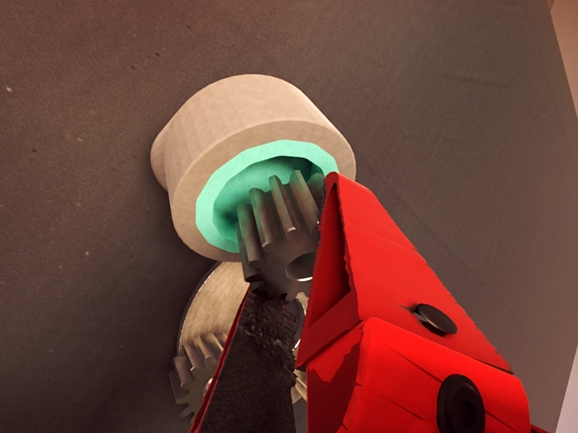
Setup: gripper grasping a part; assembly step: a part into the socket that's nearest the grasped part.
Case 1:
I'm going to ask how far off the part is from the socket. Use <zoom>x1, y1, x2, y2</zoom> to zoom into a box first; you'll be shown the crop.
<zoom>180, 90, 420, 330</zoom>
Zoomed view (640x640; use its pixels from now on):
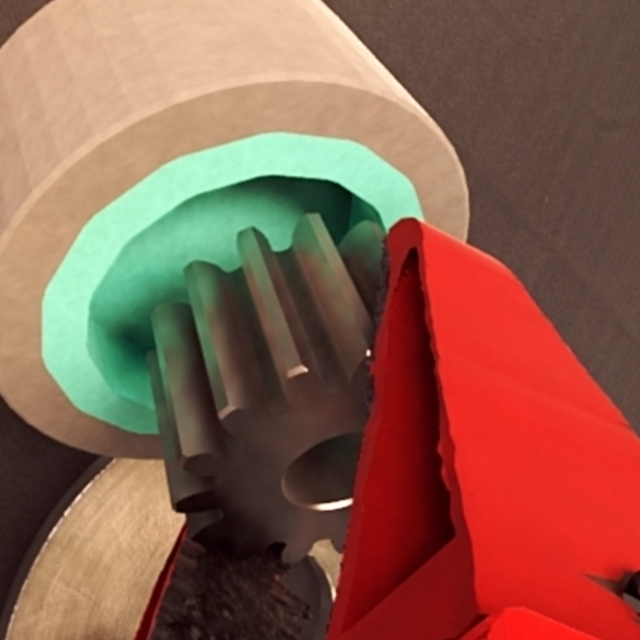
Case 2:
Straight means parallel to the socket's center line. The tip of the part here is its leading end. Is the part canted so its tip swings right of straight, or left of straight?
Right
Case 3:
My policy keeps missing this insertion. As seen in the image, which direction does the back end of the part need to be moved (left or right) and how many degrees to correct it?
Right, 5.3 degrees
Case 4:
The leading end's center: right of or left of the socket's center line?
Right
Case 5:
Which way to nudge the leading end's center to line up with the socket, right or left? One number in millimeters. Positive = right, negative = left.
-4.3
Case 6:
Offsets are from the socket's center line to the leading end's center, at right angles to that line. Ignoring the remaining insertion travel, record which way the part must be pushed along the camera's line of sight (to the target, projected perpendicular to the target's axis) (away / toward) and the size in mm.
Toward, 1.3 mm
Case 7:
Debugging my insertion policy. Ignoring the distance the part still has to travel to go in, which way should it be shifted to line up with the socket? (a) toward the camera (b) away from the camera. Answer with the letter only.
a
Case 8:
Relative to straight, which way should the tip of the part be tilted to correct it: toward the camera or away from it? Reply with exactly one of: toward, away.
toward
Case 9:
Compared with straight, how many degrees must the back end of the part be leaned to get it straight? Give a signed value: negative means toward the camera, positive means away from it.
+5.6°
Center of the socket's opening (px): (248, 310)
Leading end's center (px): (291, 332)
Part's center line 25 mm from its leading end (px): (342, 470)
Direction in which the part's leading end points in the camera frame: [-0.25, -0.69, 0.68]
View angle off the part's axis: 46.7 degrees
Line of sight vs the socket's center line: 49.1 degrees
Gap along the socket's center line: 6.5 mm
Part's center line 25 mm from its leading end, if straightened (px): (363, 471)
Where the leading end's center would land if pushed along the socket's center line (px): (275, 302)
